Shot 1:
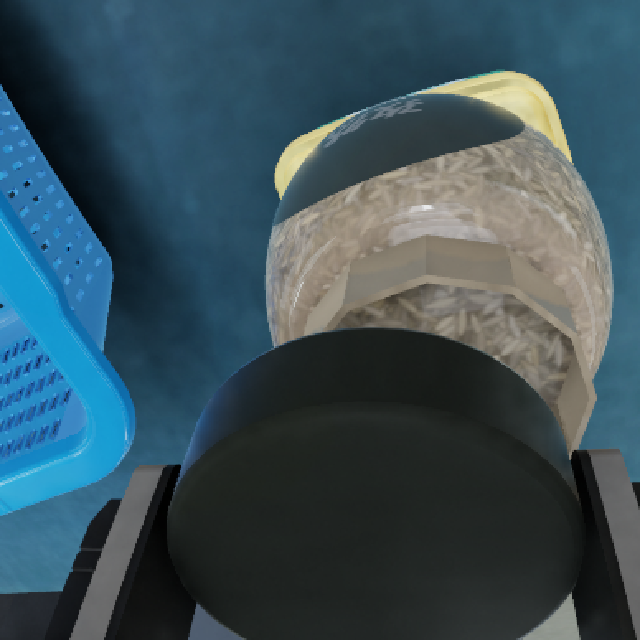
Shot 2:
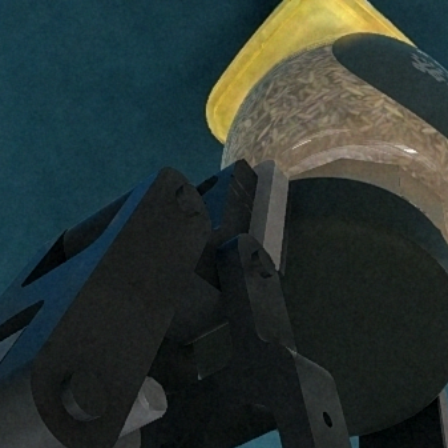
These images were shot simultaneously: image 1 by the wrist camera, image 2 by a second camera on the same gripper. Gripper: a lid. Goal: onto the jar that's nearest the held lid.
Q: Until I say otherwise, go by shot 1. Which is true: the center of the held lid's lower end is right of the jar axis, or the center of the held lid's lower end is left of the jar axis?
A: left
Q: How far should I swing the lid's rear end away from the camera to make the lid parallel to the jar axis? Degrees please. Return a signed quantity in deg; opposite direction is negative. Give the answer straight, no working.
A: 0
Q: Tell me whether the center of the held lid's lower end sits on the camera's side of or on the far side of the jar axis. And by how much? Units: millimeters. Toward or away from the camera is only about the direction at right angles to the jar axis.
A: 2 mm to the far side
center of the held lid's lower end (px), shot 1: x=378, y=482
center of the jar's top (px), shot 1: x=444, y=411
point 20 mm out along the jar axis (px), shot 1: x=447, y=489
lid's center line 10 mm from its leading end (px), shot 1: x=376, y=527
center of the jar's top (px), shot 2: x=354, y=282
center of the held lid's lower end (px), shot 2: x=325, y=290
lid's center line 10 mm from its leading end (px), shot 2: x=324, y=316
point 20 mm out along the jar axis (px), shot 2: x=353, y=329
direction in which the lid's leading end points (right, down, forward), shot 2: [0.05, -0.62, 0.79]
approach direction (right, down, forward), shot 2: [0.05, -0.60, 0.80]
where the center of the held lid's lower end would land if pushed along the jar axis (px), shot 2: x=327, y=253
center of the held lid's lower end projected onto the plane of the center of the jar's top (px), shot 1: x=382, y=417
